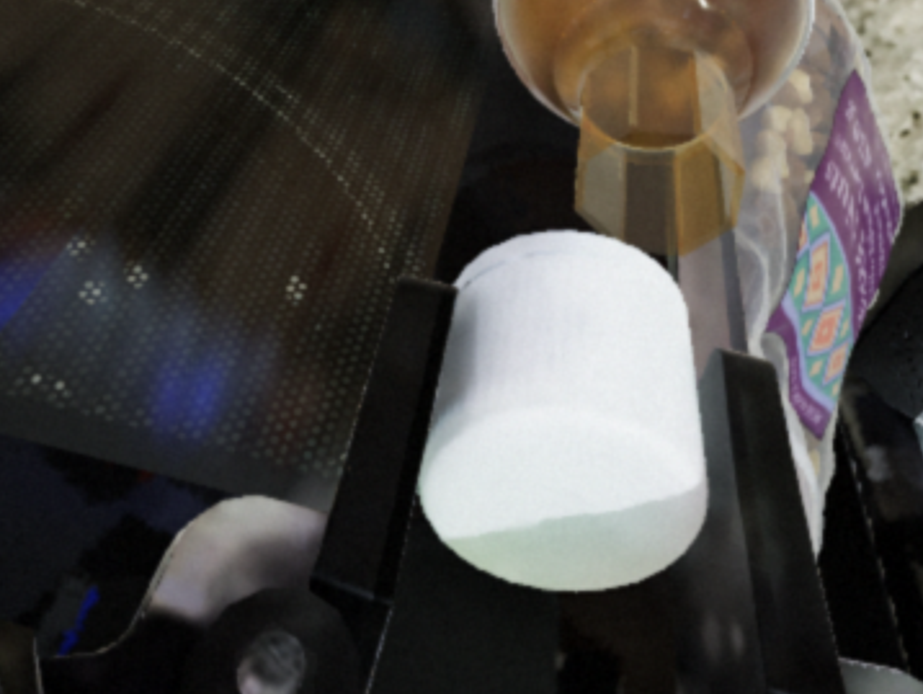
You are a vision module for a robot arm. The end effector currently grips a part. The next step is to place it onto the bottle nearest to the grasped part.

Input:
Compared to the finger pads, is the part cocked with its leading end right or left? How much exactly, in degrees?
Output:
0.1 deg right

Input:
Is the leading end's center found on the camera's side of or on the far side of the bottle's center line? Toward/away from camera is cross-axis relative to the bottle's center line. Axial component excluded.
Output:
Far side

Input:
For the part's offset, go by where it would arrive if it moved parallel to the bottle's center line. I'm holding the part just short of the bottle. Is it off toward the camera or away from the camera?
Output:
It's off away from the camera.

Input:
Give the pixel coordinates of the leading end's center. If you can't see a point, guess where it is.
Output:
[565, 320]

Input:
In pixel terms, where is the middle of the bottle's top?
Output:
[658, 192]

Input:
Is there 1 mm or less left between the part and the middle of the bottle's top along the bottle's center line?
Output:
No

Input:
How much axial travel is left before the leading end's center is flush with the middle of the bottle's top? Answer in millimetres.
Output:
22.6 mm

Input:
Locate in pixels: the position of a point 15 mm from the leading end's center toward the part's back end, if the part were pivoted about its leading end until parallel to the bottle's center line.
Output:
[556, 426]

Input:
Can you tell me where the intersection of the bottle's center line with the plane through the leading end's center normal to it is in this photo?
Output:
[661, 314]

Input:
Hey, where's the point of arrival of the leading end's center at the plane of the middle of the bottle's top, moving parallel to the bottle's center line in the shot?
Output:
[577, 199]
